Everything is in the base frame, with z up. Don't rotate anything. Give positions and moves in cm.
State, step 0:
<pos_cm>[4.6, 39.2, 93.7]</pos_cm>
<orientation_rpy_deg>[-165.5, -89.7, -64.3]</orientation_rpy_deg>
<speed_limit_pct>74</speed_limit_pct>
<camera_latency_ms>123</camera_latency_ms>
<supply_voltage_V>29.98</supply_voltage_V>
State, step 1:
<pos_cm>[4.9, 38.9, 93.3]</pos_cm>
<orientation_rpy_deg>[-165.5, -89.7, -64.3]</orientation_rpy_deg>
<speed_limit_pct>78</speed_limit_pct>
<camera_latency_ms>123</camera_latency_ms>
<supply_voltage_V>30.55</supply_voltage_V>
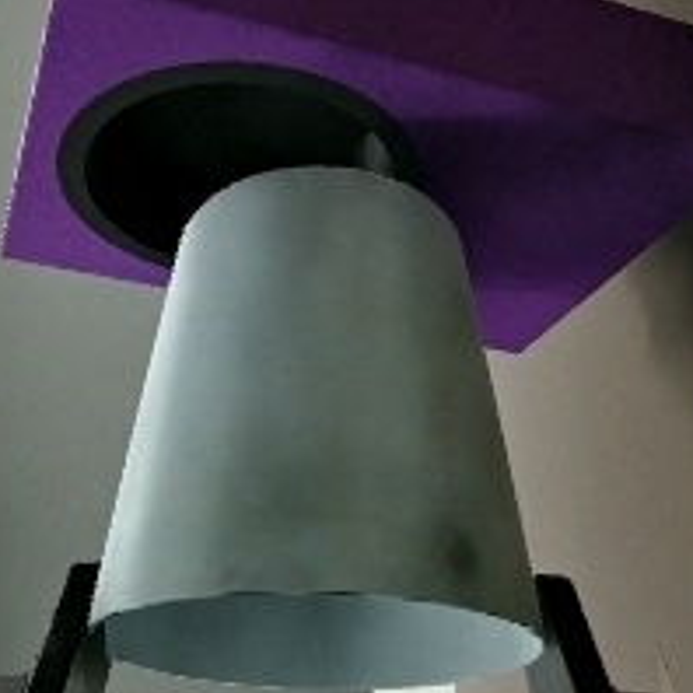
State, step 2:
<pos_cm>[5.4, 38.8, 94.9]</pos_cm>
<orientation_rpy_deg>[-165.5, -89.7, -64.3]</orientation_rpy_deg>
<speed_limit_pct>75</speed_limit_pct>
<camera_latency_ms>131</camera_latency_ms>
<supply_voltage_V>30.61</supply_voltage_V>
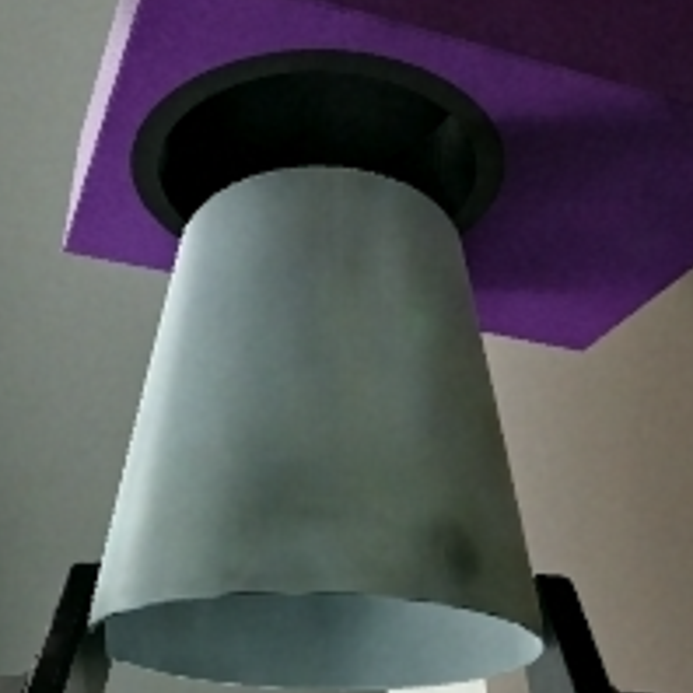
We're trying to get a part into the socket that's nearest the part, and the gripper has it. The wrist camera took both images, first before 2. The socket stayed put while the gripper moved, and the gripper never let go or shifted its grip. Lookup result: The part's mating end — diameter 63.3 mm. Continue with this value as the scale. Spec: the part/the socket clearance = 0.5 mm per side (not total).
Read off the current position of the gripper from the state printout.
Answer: [5.4, 38.8, 94.9]
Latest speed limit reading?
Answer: 75%
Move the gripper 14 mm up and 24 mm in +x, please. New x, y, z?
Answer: [7.8, 38.8, 96.3]
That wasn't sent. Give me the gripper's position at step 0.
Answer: [4.6, 39.2, 93.7]
